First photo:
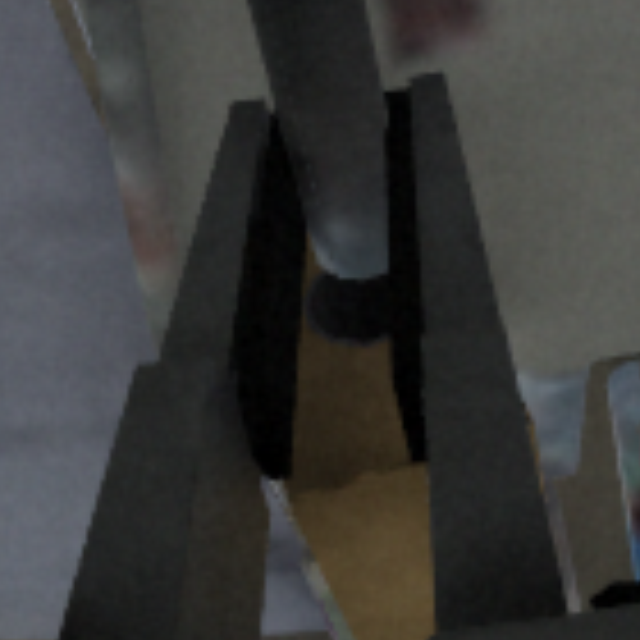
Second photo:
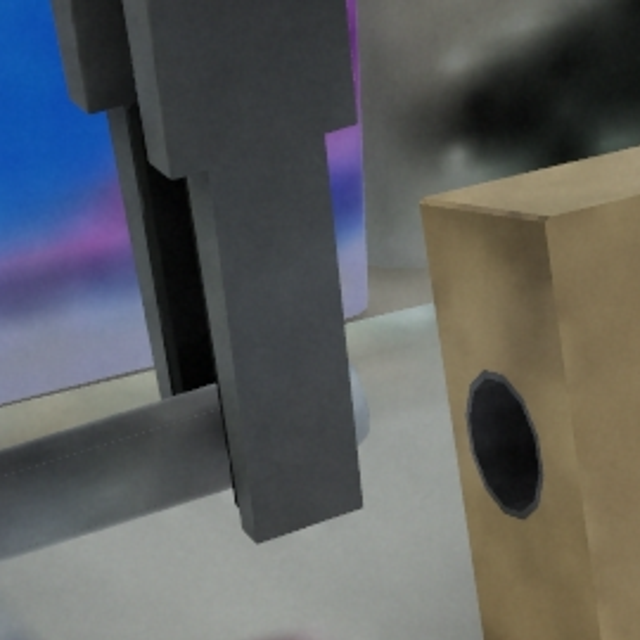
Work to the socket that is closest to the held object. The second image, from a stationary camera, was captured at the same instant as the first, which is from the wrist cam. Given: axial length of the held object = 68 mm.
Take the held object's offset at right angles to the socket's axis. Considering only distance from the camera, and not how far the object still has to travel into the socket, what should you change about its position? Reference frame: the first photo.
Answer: Move it farther from the camera
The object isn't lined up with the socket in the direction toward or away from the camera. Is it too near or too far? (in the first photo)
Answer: Too near
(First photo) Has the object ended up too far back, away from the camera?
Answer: No
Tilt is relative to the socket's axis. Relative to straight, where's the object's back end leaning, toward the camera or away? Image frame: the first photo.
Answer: It's leaning away from the camera.
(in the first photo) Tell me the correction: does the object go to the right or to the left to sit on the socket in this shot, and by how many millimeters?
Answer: To the left, 1 millimeter
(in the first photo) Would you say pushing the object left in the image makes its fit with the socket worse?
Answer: No
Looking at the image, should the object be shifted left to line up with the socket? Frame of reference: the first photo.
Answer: Yes
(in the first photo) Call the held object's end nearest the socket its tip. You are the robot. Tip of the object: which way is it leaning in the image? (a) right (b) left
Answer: b
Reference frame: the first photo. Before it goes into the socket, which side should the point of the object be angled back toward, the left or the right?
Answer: It should be angled back toward the right.
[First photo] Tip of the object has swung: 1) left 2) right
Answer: 1
